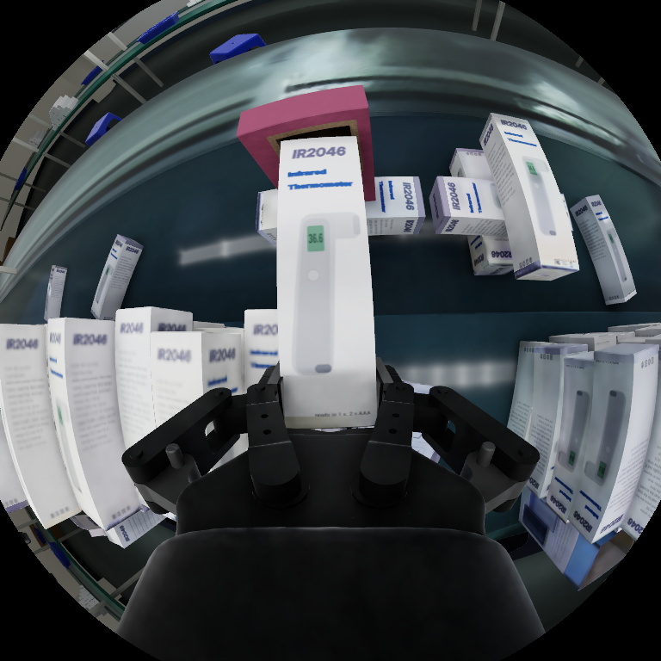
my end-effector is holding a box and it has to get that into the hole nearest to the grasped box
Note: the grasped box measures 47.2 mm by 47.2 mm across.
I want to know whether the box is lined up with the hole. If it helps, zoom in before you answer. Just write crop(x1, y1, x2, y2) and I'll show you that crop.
crop(180, 60, 510, 390)
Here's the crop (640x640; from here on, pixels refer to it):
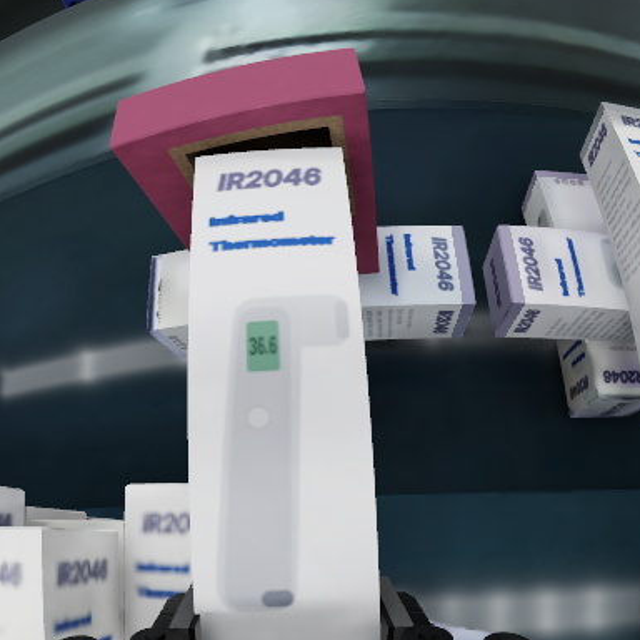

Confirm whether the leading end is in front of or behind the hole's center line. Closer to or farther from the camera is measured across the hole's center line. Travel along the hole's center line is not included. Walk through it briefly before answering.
Leading end at [272, 191], hole at [271, 181]
Gap along the axis ≈ 3.4 mm
Pushed straight in, it lands at [272, 184]
Its miss has a component of 3.3 px away from the viewer
Scale that way ≈ 1.69 px/mm
Offset = 3.3 / 1.69 = 2.0 mm
=> Behind

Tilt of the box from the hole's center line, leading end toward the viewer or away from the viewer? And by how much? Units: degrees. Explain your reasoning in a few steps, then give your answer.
If it were straight, the box would be seen about 49° from end-on
It's seen about 50° from end-on
Its tail end leans 50 - 49 = 1° away from the viewer, so its leading end points toward the viewer
=> Toward, 1 deg

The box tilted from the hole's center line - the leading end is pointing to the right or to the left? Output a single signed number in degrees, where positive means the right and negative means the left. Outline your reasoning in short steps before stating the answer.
Leading end at [272, 191]
50 mm back along its center line: [276, 307]
If it were straight, that would be at [279, 306]
The difference has a component of 2.3 px to the left
At about 3.1 px/mm, that's 2.3 / 3.1 = 0.7 mm
Its tail end leans asin(0.7 / 50) = 1° that way, so its leading end points to the right
=> +1

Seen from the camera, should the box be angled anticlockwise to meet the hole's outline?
Yes

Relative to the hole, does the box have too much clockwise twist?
Yes.
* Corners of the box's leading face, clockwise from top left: [196, 155], [341, 146], [334, 224], [217, 231]
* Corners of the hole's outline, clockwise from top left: [185, 154], [328, 126], [343, 209], [227, 228]
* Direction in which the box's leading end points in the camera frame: [-0.04, -1.00, 0.03]
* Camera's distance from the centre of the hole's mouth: 19.4 cm
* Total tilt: 1 deg
